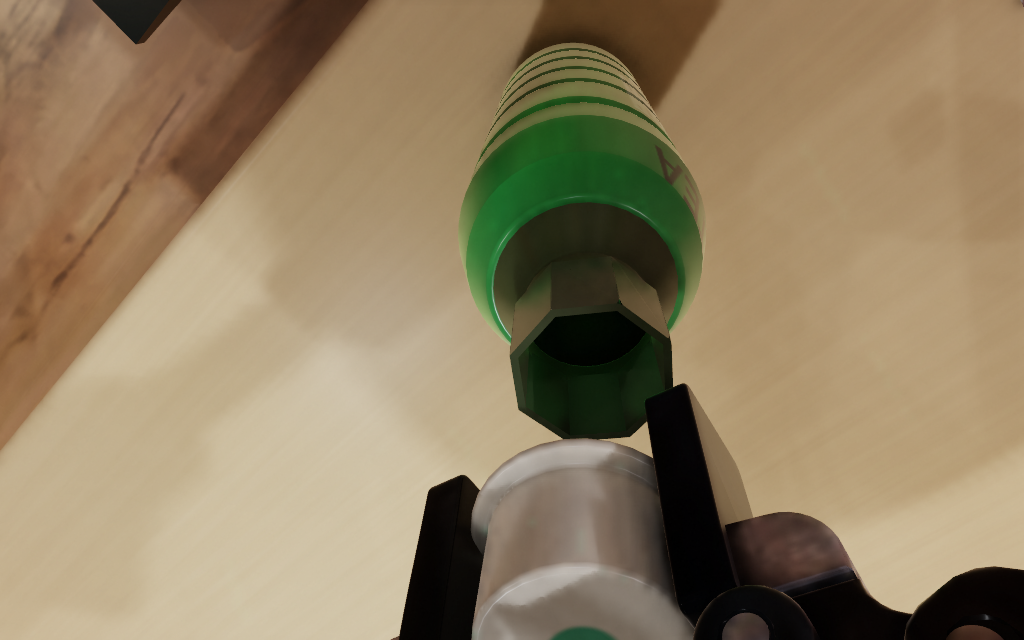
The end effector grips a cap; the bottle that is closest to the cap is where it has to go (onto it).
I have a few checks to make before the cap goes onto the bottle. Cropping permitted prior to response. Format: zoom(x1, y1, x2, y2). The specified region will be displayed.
zoom(230, 60, 810, 640)
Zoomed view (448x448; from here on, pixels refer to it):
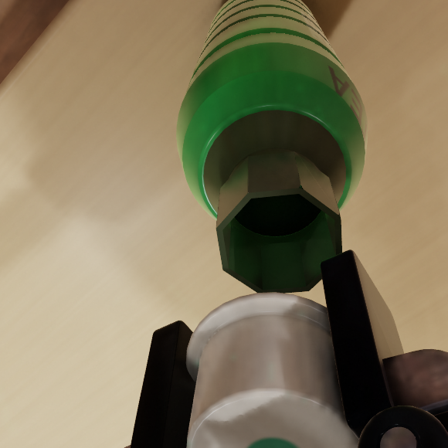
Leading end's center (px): x=272, y=362
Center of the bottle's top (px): x=279, y=245
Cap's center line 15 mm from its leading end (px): x=273, y=419
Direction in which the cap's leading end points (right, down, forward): [0.08, -0.43, 0.90]
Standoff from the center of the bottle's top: 18.0 mm
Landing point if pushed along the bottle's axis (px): x=269, y=306
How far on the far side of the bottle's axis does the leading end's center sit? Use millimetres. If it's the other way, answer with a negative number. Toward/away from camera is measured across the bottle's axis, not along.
17.2
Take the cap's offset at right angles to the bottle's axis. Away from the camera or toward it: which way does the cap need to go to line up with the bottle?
toward
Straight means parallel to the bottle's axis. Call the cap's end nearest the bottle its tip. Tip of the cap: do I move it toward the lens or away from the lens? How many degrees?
Toward the lens, 3°
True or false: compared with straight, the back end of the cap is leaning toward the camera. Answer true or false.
true
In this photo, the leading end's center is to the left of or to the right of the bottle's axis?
Left
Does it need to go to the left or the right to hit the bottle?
right
